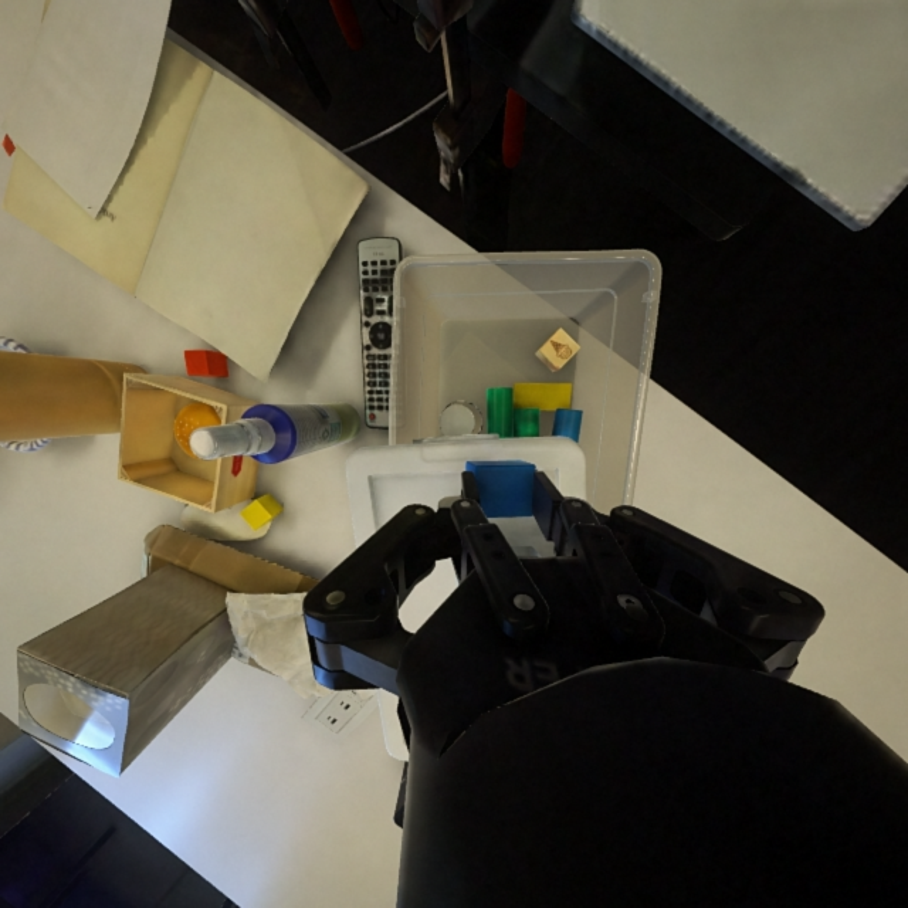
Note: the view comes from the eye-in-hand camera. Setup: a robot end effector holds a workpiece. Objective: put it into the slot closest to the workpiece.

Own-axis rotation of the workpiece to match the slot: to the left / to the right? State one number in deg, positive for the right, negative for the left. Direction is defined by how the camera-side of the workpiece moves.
-6

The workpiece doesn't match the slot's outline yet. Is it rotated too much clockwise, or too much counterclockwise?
It's rotated too much counterclockwise.

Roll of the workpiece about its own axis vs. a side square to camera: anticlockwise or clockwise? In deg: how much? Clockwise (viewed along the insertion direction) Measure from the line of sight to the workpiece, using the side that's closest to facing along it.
anticlockwise, 18 degrees

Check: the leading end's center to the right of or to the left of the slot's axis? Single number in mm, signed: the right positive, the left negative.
-7

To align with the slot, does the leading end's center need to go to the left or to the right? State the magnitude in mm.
right, 7 mm

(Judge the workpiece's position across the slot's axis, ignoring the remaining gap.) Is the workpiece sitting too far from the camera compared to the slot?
Yes

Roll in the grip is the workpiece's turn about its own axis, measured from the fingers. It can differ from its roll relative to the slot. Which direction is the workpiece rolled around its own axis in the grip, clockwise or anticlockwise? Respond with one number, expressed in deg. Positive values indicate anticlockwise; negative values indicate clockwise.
7

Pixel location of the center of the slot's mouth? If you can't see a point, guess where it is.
[507, 553]

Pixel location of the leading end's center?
[497, 513]

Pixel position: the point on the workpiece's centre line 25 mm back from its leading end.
[499, 470]

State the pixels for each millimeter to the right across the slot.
1.8

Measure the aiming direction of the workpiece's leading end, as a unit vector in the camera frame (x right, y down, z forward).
[-0.02, 0.99, 0.14]

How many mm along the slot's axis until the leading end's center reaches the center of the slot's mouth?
22 mm

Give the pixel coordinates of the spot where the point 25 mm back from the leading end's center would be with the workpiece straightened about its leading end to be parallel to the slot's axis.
[499, 471]

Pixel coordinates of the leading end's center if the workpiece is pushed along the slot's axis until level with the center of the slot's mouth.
[496, 548]
